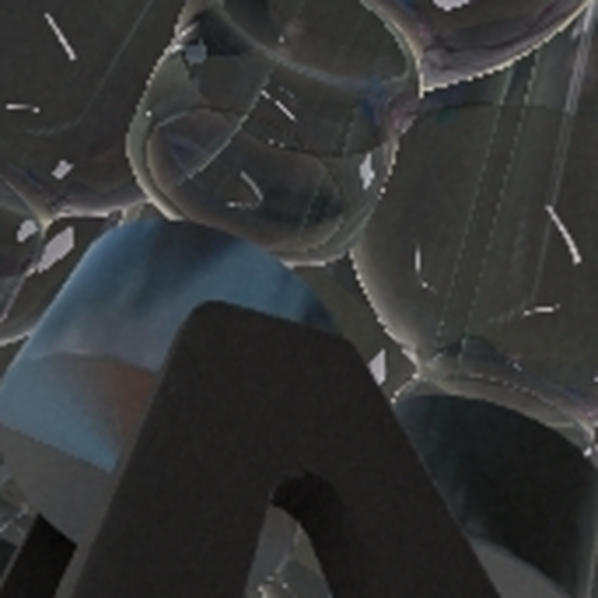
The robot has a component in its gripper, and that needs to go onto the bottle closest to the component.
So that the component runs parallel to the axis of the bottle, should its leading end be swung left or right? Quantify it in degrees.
Left, 4°

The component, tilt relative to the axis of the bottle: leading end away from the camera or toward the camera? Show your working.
Leading end at (209, 336)
10 mm back along its center line: (166, 418)
If it were straight, that would be at (169, 431)
The difference has a component of 8.5 px toward the camera
At about 5.04 px/mm, that's 8.5 / 5.04 = 1.7 mm
Its rear end leans asin(1.7 / 10) = 10° that way, so its leading end points away from the camera
Answer: Away

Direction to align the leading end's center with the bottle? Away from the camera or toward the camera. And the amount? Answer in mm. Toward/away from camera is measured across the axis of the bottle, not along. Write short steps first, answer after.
Leading end at (209, 336), bottle at (242, 184)
Gap along the axis ≈ 11.5 mm
Pushed straight on, it lands at (249, 241)
Its miss has a component of 49.1 px away from the camera
Scale that way ≈ 5.83 px/mm
Offset = 49.1 / 5.83 = 8.4 mm
Answer: Toward, 8.4 mm
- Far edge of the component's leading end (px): (171, 418)
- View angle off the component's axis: 51°
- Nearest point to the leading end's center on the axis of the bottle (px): (200, 280)
